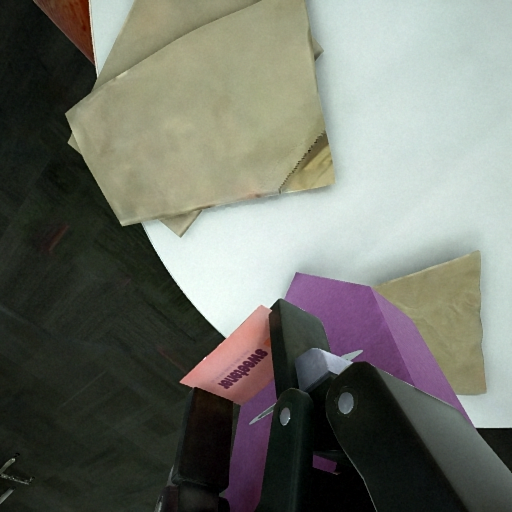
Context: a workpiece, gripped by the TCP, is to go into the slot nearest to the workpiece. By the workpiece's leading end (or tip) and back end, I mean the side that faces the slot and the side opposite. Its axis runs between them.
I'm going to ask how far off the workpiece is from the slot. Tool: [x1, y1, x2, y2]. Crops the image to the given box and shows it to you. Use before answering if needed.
[200, 210, 480, 490]
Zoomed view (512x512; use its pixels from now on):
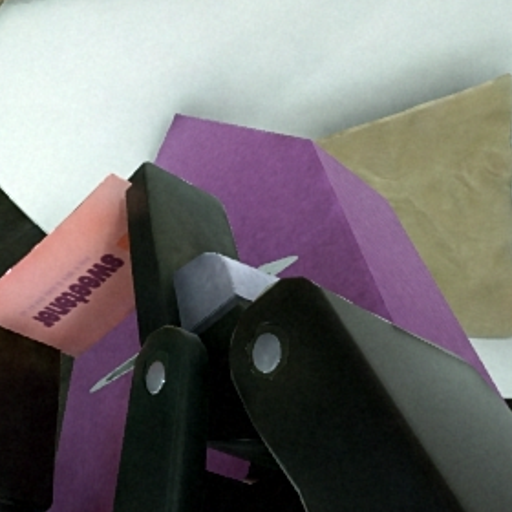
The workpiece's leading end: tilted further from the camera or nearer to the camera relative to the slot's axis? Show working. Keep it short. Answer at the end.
Leading end at [144, 303]
30 mm back along its center line: [40, 258]
If it were straight, that would be at [46, 240]
The difference has a component of 3.0 px nearer to the camera
At about 1.16 px/mm, that's 3.0 / 1.16 = 2.6 mm
Its back end leans asin(2.6 / 30) = 5° that way, so its leading end points further from the camera
Answer: Further
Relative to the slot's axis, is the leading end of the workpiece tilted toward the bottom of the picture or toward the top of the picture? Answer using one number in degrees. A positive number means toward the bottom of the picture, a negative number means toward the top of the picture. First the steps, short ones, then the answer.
Leading end at [144, 303]
30 mm back along its center line: [40, 258]
If it were straight, that would be at [46, 240]
The difference has a component of 18.3 px toward the bottom of the picture
At about 4.52 px/mm, that's 18.3 / 4.52 = 4.0 mm
Its back end leans asin(4.0 / 30) = 8° that way, so its leading end points toward the top of the picture
Answer: -8
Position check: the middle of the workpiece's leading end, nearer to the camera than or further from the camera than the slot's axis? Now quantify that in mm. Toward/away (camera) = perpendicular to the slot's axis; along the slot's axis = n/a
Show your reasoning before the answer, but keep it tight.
Leading end at [144, 303], slot at [179, 332]
Gap along the axis ≈ 15.0 mm
Pushed straight in, it lands at [189, 333]
Its miss has a component of 10.0 px nearer to the camera
Scale that way ≈ 2.23 px/mm
Offset = 10.0 / 2.23 = 4.5 mm
Answer: 4.5 mm nearer
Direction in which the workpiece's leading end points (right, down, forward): [0.82, 0.48, 0.31]
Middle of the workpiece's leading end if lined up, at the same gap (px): [134, 304]
